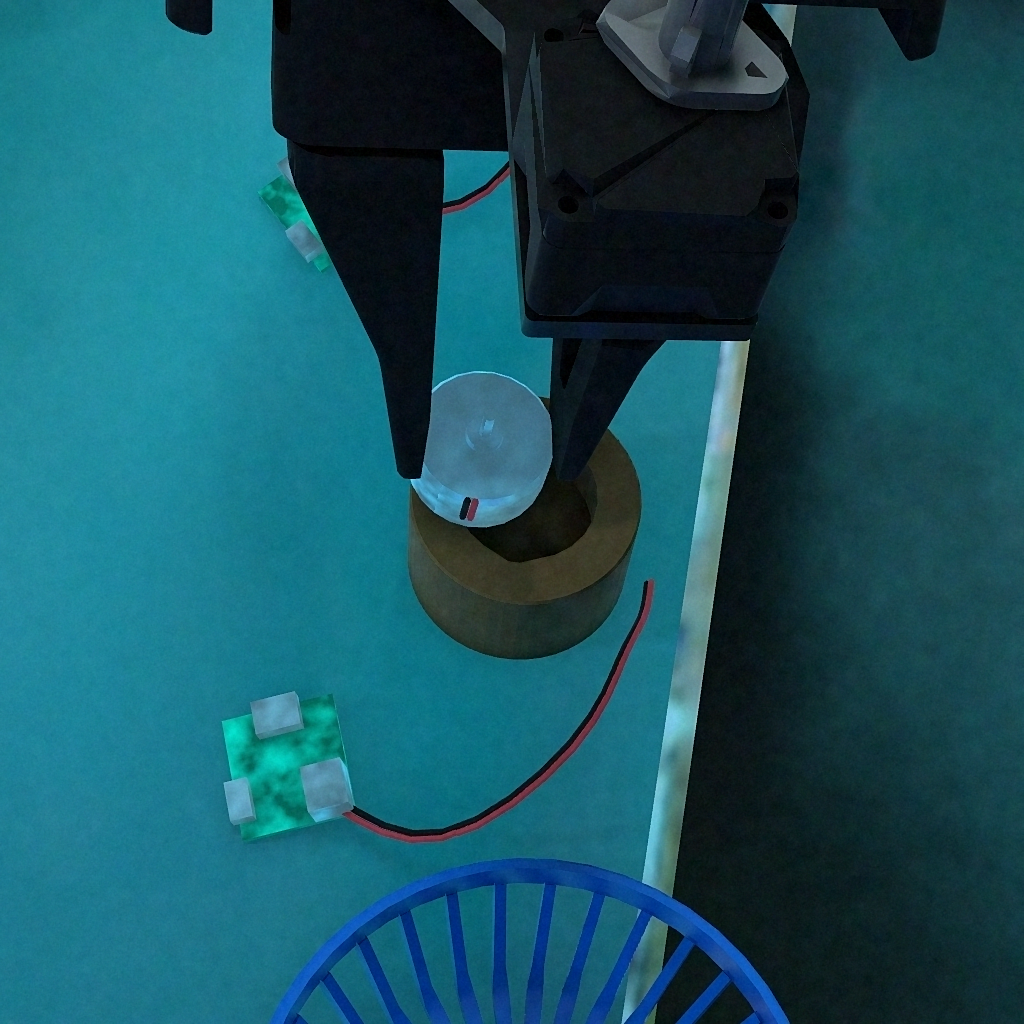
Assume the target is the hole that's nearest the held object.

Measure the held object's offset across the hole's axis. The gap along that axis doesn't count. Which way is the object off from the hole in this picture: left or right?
left

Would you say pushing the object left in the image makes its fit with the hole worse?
Yes

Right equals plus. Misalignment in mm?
-9.1 mm

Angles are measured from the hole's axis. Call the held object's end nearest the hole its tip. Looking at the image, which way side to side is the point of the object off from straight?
Left

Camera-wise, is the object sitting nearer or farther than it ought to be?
farther

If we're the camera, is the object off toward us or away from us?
away from us

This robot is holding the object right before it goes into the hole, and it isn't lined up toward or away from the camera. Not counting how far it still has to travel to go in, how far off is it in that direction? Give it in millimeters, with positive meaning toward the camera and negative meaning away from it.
-2.4 mm

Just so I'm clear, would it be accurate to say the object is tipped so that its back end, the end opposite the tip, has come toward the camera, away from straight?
Yes

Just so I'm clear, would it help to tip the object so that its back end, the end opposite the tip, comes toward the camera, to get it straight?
No
